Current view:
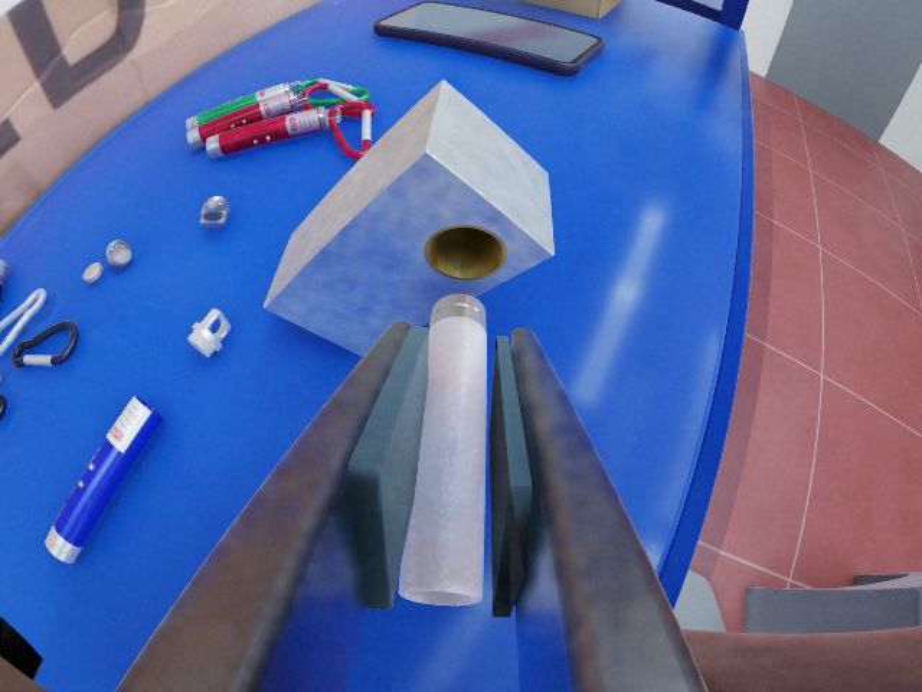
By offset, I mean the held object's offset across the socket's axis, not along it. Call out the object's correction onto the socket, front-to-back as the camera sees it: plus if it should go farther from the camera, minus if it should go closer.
-10 mm
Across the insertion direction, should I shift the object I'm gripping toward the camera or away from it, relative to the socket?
I should shift it toward the camera.
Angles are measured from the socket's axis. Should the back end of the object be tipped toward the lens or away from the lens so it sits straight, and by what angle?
Away from the lens, 12°
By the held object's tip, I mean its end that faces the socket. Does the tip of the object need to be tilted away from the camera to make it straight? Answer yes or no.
no
